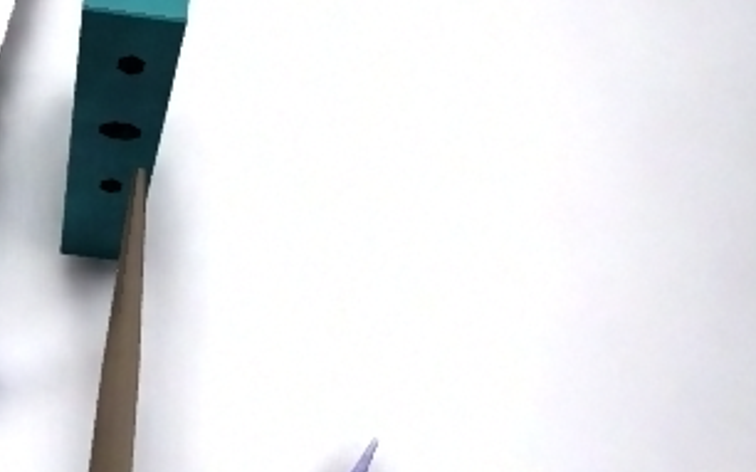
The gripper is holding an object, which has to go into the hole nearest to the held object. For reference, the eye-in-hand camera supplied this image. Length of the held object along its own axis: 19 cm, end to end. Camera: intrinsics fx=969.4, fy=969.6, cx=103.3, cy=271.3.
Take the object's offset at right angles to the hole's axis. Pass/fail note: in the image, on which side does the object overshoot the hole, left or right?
Right
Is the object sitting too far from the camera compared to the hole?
Yes
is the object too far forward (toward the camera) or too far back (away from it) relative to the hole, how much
too far back, 3 mm
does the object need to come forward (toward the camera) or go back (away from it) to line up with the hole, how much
forward, 3 mm
